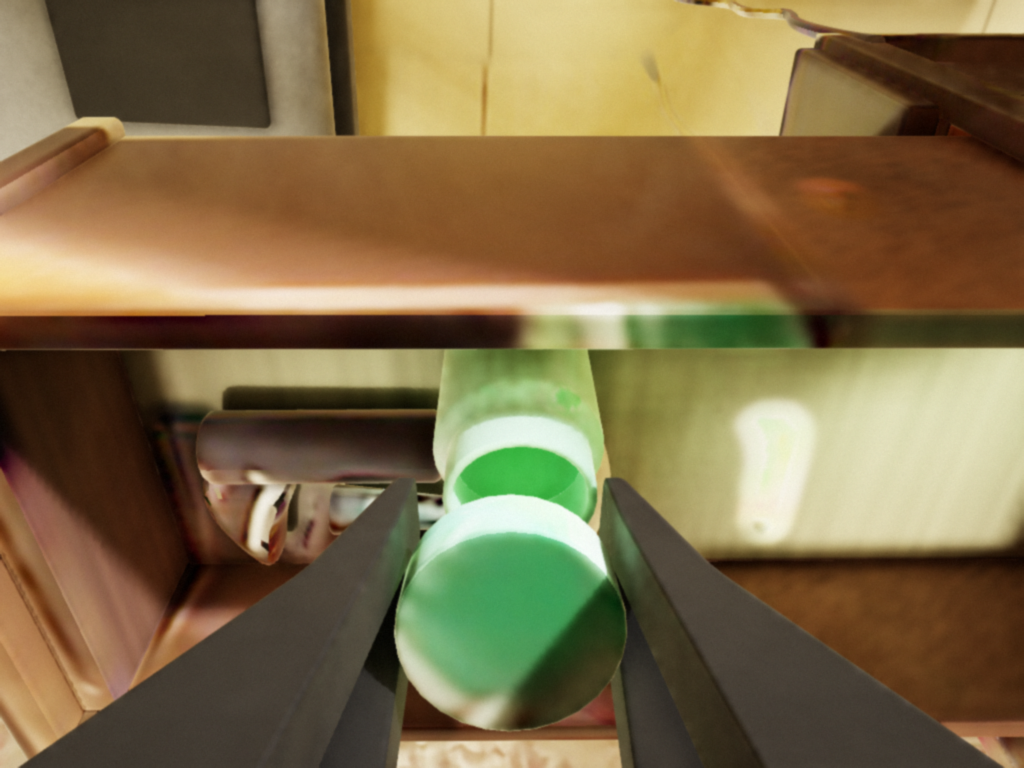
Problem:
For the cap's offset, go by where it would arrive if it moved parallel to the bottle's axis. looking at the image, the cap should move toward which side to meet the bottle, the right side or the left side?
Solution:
the right side
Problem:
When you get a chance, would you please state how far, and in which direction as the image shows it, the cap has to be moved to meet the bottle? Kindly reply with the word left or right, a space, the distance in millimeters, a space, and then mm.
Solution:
right 1.8 mm
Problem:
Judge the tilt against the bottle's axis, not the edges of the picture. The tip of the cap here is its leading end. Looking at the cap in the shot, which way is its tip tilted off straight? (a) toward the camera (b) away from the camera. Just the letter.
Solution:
b
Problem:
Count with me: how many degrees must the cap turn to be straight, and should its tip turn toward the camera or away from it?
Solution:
17 degrees, toward the camera.
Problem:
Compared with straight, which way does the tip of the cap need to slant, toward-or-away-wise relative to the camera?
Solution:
Toward the camera
